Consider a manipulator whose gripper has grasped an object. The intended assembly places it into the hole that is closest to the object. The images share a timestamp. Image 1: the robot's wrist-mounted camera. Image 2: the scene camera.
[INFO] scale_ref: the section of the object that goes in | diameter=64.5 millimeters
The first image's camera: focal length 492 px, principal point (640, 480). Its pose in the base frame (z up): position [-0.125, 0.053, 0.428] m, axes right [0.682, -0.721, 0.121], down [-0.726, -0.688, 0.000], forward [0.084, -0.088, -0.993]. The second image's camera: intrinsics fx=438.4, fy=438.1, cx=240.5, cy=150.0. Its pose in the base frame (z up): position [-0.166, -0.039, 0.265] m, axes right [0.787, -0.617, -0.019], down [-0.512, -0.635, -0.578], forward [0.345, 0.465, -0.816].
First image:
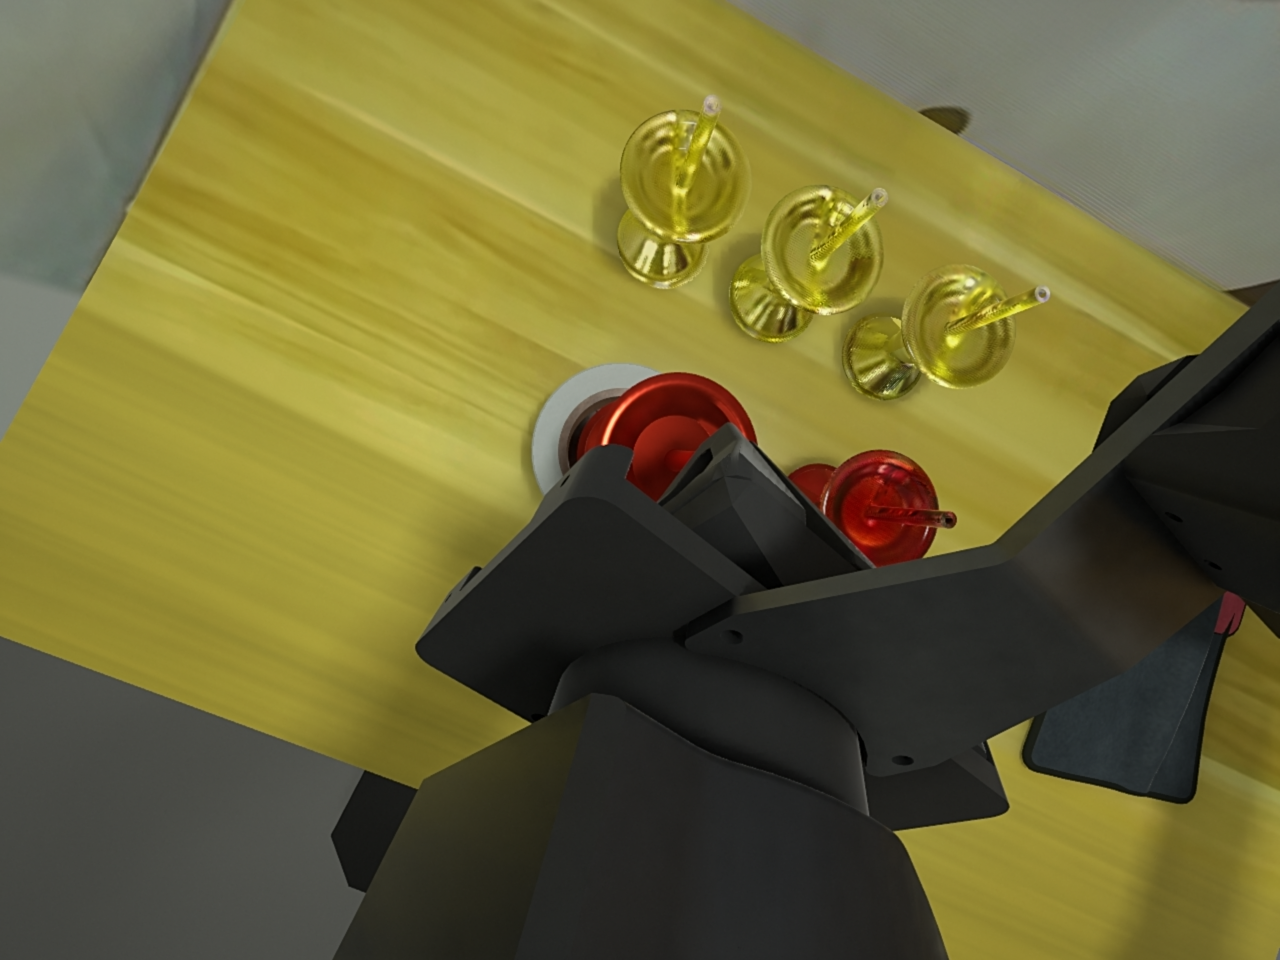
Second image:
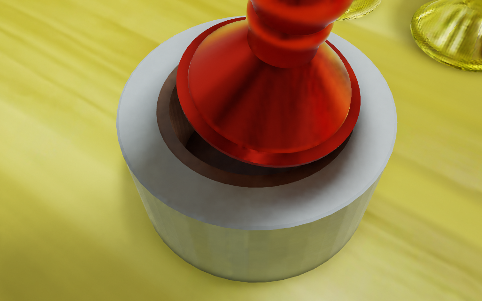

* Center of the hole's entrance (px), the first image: (622, 451)
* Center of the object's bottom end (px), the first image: (633, 456)
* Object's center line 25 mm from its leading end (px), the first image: (646, 457)
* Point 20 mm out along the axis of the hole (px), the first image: (625, 449)
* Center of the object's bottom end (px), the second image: (269, 86)
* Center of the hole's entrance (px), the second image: (255, 102)
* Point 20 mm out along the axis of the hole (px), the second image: (255, 63)
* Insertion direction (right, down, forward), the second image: [0.02, 0.58, 0.82]
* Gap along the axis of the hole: 12.3 mm
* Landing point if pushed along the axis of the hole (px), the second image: (268, 109)
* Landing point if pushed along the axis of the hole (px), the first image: (631, 457)

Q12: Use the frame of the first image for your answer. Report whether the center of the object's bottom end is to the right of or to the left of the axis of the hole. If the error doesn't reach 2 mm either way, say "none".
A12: Right

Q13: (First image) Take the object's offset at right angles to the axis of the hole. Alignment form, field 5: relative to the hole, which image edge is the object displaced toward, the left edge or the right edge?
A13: Right edge

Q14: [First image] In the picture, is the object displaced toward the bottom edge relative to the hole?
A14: Yes

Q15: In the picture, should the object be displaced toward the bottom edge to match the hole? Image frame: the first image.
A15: No

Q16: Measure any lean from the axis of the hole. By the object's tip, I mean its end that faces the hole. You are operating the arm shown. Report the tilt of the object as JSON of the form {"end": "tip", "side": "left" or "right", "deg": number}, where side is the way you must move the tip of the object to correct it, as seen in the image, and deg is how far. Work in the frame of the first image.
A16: {"end": "tip", "side": "right", "deg": 9}

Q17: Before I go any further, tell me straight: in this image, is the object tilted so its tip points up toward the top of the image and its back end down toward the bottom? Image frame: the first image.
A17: Yes

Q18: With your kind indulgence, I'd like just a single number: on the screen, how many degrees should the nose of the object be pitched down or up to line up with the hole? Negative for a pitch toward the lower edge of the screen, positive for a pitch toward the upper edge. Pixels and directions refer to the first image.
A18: -4°

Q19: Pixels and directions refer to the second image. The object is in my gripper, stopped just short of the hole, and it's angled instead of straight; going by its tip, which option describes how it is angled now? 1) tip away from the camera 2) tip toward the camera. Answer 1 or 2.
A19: 1

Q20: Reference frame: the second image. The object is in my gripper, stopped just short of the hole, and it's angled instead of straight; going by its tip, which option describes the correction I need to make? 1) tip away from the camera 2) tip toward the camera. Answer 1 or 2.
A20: 2
